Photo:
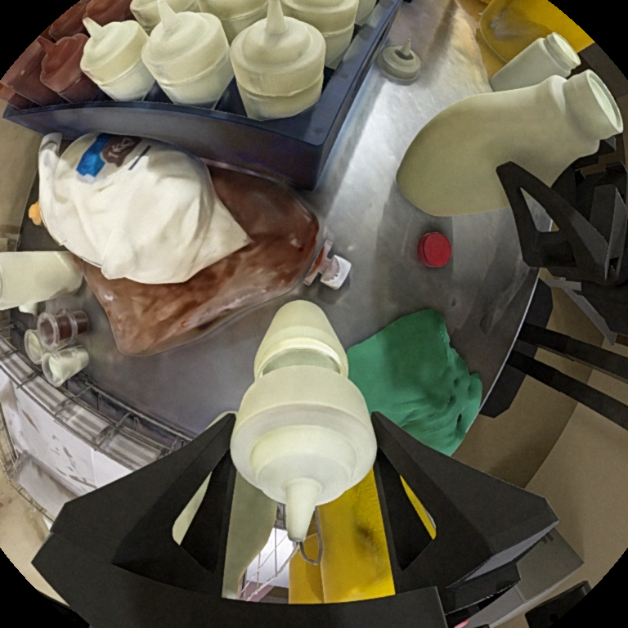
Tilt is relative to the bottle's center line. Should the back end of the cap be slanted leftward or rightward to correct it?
It should be slanted rightward.
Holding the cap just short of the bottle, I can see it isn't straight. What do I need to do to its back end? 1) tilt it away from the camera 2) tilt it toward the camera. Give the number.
2
